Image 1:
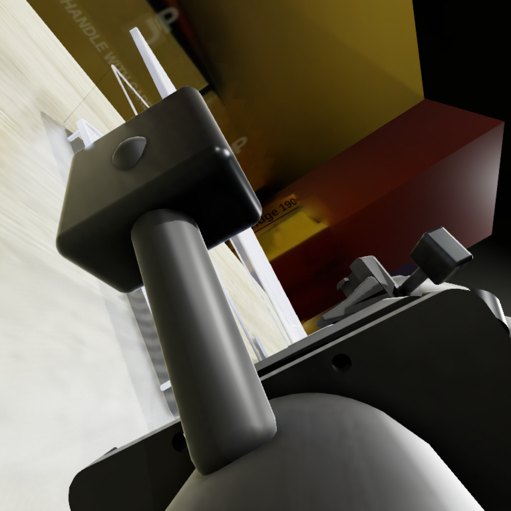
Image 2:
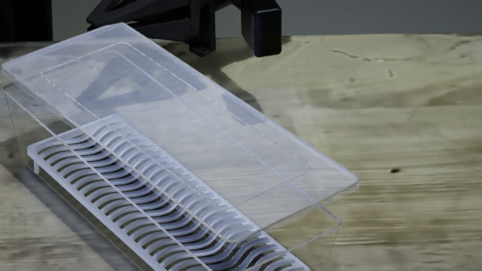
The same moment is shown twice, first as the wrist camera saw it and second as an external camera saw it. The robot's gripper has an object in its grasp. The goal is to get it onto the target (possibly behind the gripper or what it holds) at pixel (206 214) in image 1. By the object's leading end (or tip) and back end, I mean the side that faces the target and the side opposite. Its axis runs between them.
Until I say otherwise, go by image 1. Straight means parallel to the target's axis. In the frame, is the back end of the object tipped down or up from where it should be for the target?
down
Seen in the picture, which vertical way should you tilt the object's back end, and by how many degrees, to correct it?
Up, 3°
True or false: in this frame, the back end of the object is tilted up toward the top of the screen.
False
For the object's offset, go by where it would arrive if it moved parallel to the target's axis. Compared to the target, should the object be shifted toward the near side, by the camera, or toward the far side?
Toward the far side, 6 mm.
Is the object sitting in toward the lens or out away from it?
in
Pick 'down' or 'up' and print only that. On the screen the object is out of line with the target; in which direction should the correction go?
down
